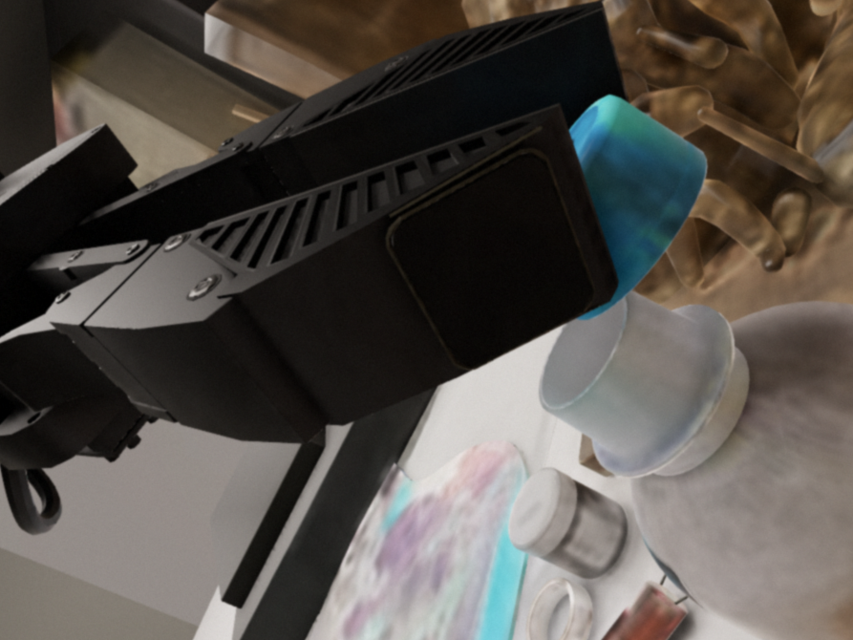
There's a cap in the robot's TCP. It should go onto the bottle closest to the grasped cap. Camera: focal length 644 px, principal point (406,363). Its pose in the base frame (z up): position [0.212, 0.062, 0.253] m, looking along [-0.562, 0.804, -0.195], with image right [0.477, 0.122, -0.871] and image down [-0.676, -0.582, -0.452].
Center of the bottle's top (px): (581,348)
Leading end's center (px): (634,238)
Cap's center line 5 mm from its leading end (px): (608,221)
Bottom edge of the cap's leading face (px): (577,319)
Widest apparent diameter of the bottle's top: 146 px
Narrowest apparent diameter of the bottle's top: 60 px
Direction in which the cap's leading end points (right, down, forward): [0.85, 0.52, 0.11]
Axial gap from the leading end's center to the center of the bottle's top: 4.2 mm
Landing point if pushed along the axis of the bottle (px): (655,251)
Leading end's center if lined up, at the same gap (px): (561,336)
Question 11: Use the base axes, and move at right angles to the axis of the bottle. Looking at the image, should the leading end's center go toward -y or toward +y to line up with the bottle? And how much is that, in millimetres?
3.6 mm -y
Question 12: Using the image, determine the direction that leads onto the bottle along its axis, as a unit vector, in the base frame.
[0.00, 0.00, -1.00]
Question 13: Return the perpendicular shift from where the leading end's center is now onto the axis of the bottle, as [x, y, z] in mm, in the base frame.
[-19.5, -3.6, 0.0]
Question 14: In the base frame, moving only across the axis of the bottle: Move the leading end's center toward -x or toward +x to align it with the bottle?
-x
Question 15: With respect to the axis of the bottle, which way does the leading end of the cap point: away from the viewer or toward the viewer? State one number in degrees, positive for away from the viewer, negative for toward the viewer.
-6
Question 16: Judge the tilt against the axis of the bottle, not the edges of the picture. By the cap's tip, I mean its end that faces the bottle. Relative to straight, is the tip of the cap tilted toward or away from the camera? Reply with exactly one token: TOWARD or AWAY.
TOWARD
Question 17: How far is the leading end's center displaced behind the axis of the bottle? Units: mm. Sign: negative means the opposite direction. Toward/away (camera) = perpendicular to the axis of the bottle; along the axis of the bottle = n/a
-3.5
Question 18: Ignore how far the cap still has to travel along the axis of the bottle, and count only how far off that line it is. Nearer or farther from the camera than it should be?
nearer
